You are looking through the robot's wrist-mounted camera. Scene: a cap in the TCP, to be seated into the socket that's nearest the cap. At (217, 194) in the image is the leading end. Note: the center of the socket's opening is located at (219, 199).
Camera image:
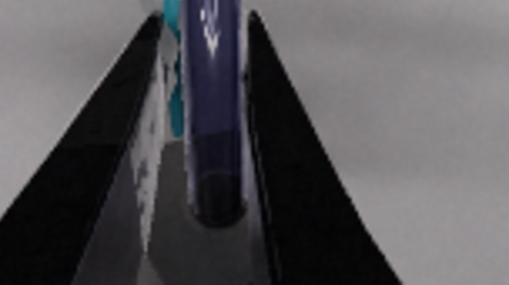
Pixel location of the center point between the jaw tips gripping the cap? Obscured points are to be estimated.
(206, 32)

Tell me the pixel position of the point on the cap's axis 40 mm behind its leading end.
(212, 26)

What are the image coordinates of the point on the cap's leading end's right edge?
(246, 191)

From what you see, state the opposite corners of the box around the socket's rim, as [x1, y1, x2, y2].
[189, 172, 249, 229]

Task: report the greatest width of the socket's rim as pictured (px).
61 px

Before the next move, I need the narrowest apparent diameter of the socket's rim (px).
56 px

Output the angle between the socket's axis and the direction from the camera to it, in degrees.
42°

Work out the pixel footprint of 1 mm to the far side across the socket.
4.4

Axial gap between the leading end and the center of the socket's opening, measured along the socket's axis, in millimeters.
4.1 mm

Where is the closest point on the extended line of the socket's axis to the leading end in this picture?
(219, 182)

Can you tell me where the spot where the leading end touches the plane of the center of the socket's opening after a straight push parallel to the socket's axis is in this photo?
(217, 210)

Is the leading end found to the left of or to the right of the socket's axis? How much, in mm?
left, 0.5 mm

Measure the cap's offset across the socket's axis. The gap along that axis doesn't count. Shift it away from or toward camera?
Away

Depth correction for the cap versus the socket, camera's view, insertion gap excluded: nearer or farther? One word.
farther

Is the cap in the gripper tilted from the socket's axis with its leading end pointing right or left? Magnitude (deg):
right, 1°

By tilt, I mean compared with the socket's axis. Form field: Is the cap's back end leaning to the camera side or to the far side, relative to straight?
The back end leans 3° to the camera side.
